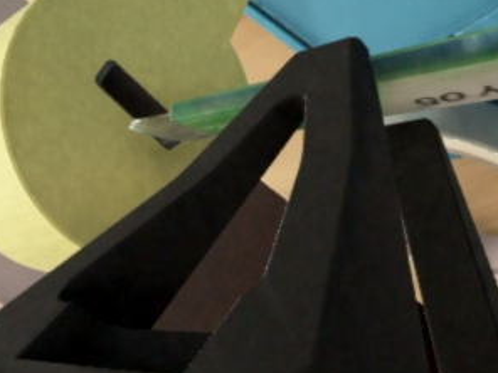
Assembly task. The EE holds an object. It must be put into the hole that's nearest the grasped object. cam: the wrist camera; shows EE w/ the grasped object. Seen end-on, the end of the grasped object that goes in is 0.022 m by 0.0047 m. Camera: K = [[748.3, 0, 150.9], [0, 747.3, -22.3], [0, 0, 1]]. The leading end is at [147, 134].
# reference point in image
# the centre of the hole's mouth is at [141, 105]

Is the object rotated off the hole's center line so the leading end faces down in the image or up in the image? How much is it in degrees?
up, 5°
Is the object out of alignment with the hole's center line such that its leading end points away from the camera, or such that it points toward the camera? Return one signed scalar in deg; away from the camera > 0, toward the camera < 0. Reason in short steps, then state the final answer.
If it were straight, the object would be seen about 34° from end-on
It's seen about 42° from end-on
Its back end leans 42 - 34 = 8° away from the camera, so its leading end points toward the camera
Final answer: -8
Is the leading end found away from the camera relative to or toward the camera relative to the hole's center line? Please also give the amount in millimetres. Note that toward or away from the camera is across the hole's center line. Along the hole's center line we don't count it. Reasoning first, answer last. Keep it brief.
Leading end at [147, 134], hole at [141, 105]
Gap along the axis ≈ 5.6 mm
Pushed straight in, it lands at [135, 138]
Its miss has a component of 16.7 px toward the camera
Scale that way ≈ 3.3 px/mm
Offset = 16.7 / 3.3 = 5.1 mm
Final answer: toward, 5.1 mm
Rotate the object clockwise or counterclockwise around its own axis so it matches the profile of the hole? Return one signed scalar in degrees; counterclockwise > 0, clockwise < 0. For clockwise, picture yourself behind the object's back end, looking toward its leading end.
-30
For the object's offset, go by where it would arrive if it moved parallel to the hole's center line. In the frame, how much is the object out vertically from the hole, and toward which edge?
7.0 mm, toward the bottom edge
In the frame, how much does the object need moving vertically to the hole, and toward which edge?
7.0 mm, toward the top edge
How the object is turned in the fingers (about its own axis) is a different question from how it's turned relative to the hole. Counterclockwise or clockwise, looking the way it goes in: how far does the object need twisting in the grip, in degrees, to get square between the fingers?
clockwise, 26 degrees
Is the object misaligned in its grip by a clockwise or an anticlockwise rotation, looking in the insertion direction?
Anticlockwise
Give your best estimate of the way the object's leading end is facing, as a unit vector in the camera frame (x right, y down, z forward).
[-0.66, 0.28, 0.70]
